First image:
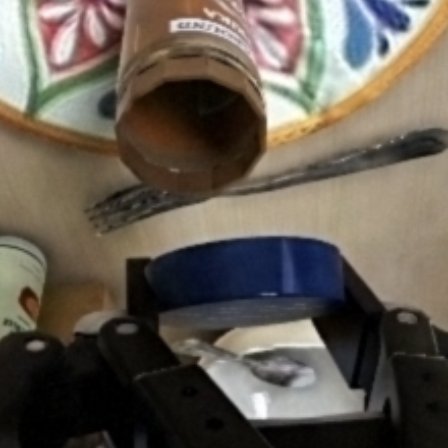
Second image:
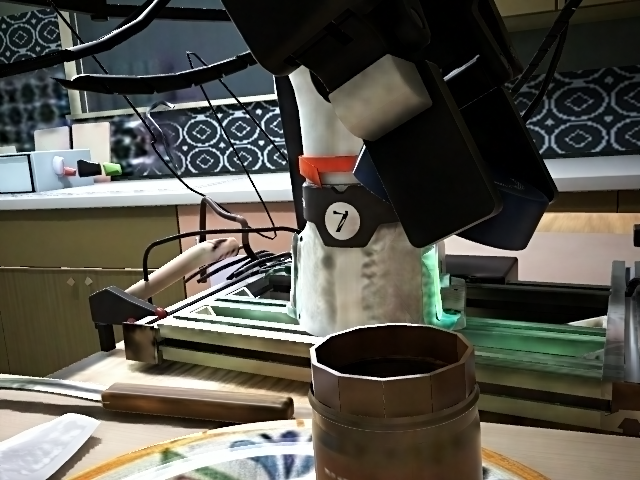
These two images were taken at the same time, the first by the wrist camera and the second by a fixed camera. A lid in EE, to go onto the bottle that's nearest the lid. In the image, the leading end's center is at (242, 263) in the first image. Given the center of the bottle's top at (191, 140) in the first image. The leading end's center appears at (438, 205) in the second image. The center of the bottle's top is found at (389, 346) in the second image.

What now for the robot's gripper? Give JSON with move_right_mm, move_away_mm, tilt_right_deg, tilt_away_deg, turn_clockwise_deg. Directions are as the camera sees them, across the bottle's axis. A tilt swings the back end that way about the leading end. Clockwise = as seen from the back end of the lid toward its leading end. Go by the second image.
{"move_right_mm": -14.7, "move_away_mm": -7.8, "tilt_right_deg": -26, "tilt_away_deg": 7, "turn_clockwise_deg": 0}
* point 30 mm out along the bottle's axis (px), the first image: (194, 213)
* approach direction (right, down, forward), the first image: [0.08, -0.74, 0.67]
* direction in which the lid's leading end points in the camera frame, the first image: [-0.03, -0.96, 0.27]
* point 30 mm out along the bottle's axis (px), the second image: (384, 239)
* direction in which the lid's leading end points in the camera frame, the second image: [-0.36, 0.88, 0.32]
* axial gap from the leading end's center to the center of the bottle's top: 37 mm
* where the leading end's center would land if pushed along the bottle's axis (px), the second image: (442, 336)
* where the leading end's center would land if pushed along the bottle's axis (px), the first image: (233, 168)
